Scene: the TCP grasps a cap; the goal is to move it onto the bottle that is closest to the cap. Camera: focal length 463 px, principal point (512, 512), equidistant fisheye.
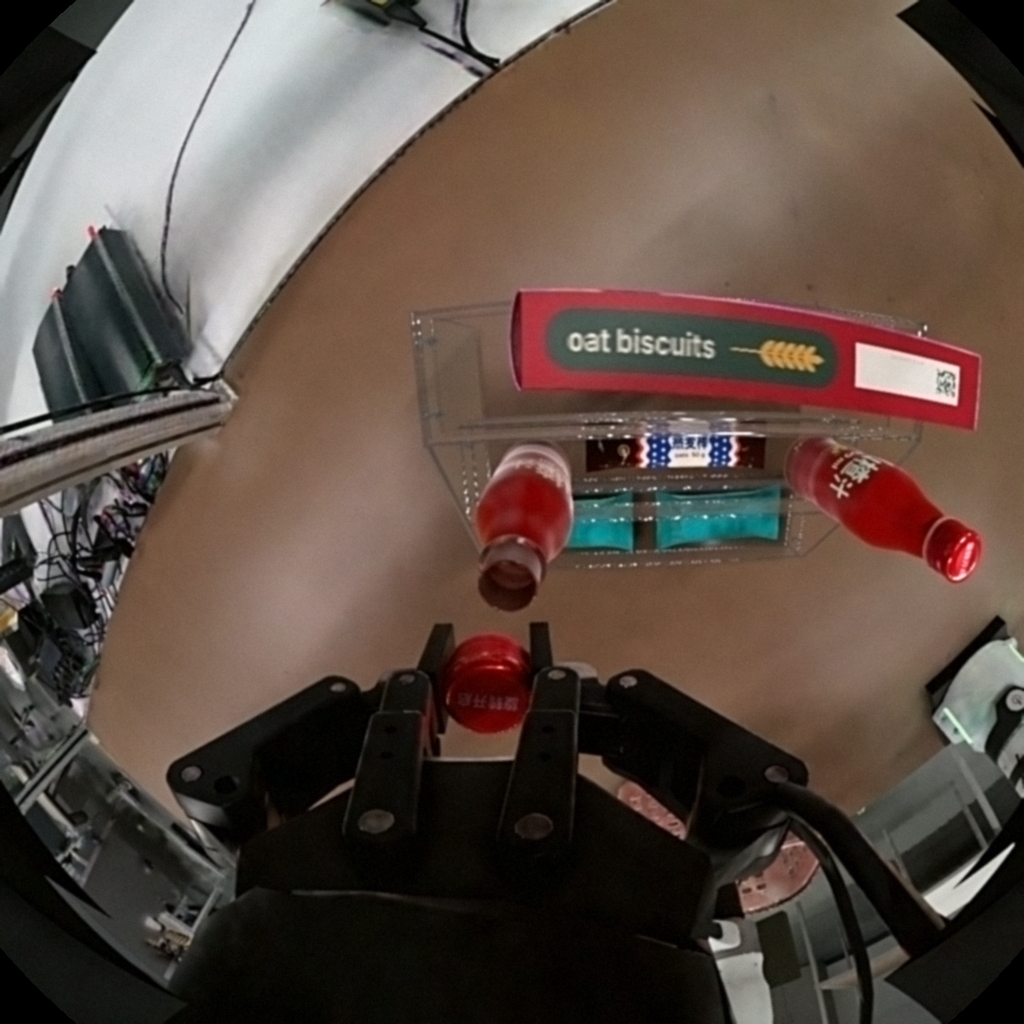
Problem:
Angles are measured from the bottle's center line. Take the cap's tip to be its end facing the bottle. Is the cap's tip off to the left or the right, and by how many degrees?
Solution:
The left, 4°
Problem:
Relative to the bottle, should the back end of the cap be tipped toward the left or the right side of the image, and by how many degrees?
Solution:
Toward the left side, 4 degrees
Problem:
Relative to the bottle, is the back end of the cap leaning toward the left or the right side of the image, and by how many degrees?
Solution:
Toward the right side, 4 degrees
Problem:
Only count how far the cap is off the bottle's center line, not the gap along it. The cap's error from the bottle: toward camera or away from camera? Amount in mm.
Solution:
Away from camera, 11.7 mm.
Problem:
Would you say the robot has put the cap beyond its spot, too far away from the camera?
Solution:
Yes
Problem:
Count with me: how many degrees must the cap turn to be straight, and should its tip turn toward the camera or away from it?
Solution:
11 degrees, toward the camera.
